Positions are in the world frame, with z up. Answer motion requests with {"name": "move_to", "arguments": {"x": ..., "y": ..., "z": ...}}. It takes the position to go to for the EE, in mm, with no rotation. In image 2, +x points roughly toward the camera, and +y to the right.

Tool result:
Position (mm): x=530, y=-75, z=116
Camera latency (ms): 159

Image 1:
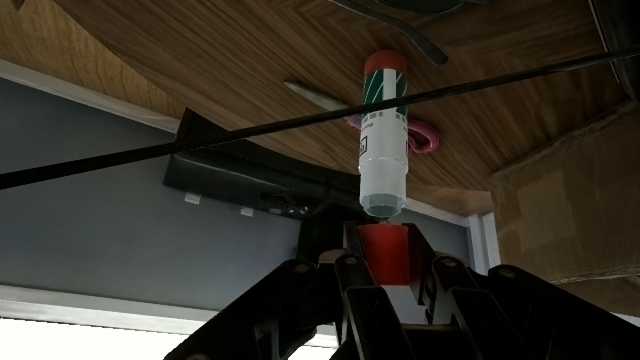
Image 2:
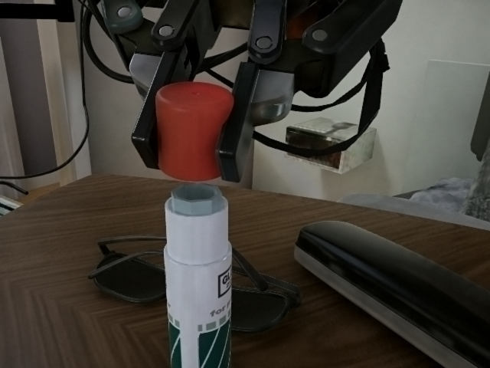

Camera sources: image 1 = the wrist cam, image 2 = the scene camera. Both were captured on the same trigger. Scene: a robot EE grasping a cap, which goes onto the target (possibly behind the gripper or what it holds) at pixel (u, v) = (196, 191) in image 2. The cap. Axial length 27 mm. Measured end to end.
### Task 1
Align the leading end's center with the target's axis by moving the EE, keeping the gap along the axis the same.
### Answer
{"name": "move_to", "arguments": {"x": 532, "y": -74, "z": 116}}

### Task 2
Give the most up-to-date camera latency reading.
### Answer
159 ms
